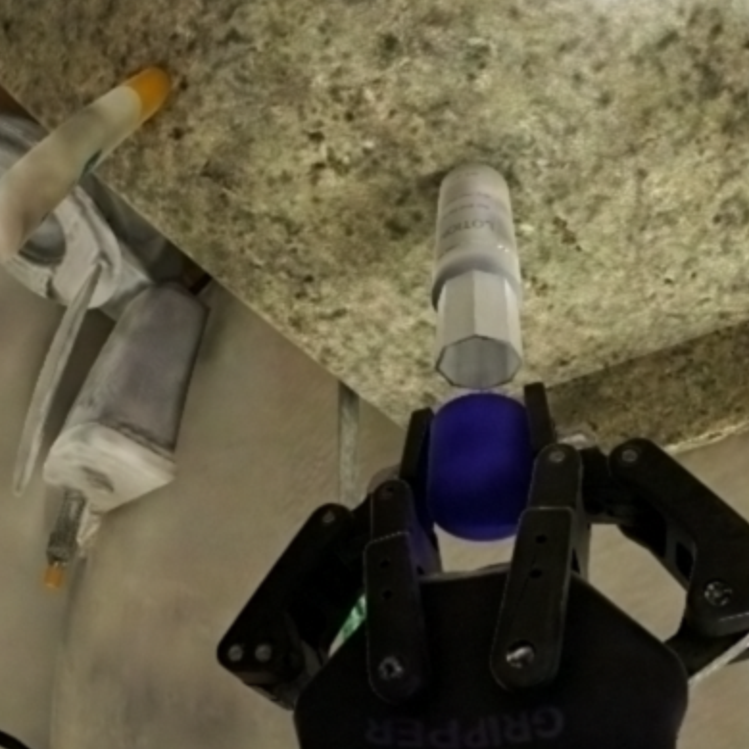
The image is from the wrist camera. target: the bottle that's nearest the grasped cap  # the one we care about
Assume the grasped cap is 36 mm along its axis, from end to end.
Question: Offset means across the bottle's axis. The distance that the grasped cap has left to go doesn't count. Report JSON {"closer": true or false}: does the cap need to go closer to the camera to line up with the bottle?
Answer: {"closer": true}
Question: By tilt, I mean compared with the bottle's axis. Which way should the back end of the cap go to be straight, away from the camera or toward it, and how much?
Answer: Away from the camera, 13 degrees.
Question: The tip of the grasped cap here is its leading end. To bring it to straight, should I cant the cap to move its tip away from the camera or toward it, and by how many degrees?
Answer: Tip toward the camera, 13°
